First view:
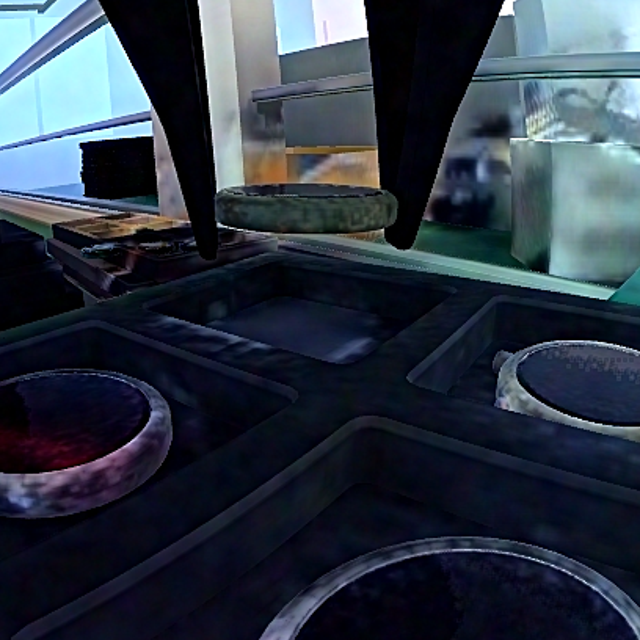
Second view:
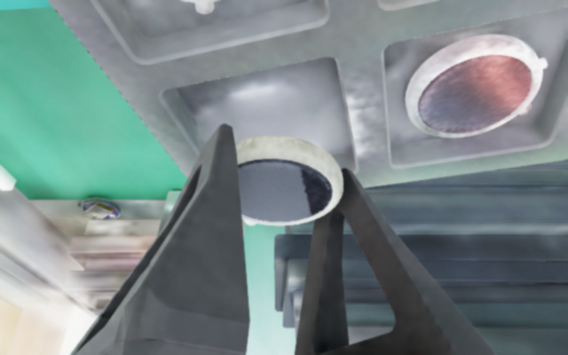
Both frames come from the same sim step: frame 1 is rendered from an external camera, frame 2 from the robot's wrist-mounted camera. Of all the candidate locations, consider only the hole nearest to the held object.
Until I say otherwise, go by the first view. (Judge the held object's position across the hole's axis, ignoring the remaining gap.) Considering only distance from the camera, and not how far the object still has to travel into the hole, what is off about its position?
It is too close to the camera
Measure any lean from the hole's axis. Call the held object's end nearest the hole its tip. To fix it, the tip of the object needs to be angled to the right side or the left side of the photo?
It needs to be angled to the right side.
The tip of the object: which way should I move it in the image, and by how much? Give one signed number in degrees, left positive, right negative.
-2°
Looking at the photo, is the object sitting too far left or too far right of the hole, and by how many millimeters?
Too far right, 0.8 mm
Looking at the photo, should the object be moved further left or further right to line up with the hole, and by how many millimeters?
Further left, 0.8 mm
